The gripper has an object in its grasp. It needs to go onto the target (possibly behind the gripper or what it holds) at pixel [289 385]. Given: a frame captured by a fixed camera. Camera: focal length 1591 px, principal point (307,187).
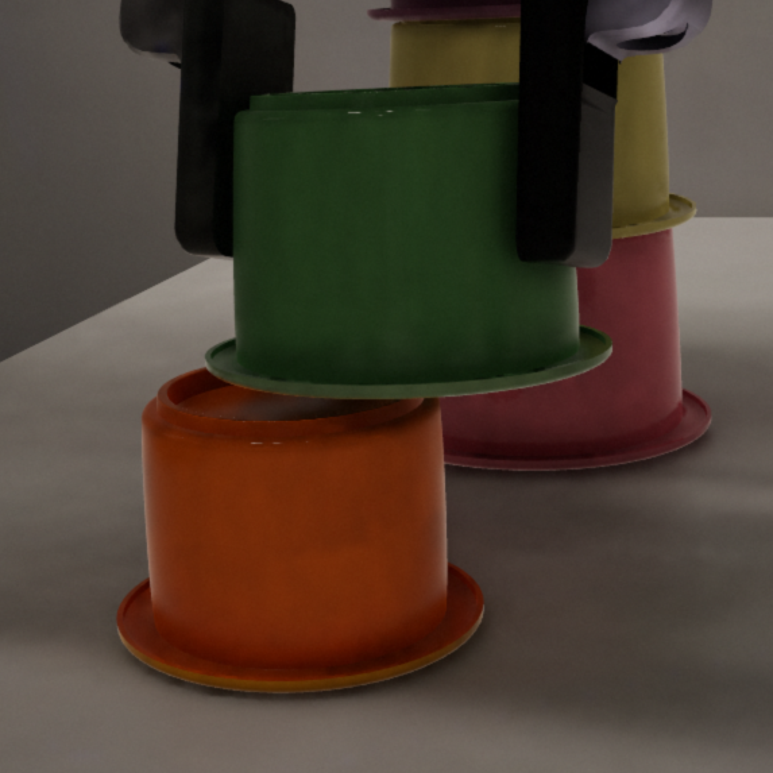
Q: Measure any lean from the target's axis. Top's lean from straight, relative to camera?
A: 3° away from the camera.
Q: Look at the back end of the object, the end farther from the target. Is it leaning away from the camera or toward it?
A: Away
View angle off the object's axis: 80°
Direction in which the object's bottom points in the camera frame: [0.05, 1.00, 0.07]
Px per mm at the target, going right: 7.3
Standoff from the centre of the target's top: 3 mm
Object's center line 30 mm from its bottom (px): (397,140)
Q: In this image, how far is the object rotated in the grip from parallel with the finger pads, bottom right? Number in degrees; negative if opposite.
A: 0
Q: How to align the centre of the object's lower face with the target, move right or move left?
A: Left
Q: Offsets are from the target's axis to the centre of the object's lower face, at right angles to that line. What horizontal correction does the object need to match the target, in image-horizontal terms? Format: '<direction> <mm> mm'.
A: left 16 mm
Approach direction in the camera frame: [0.05, 0.99, 0.12]
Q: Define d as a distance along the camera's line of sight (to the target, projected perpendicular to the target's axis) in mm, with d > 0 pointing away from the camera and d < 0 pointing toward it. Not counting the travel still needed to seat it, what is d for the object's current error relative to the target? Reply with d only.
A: -2
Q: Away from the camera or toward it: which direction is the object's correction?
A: Away from the camera.
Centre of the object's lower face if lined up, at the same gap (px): (288,361)
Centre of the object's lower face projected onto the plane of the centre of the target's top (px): (408,384)
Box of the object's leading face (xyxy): [206, 327, 612, 402]
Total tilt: 3°
